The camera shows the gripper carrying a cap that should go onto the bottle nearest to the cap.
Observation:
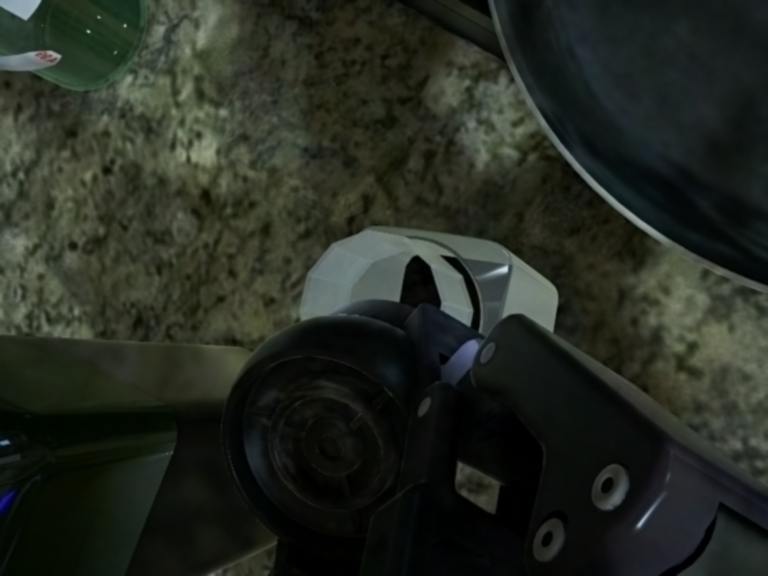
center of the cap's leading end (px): (384, 390)
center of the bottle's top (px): (371, 307)
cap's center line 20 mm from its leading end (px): (355, 421)
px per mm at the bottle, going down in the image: 3.8
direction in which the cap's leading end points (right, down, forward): [0.33, -0.24, 0.91]
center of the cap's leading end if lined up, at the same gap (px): (358, 304)
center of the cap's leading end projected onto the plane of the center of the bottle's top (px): (397, 389)
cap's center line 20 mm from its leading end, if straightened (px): (356, 392)

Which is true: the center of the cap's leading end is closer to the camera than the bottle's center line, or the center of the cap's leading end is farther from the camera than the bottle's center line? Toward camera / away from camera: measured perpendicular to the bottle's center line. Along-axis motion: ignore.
closer

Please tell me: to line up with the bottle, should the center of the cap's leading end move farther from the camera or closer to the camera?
farther

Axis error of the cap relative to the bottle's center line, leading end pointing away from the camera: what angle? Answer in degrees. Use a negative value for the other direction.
-1
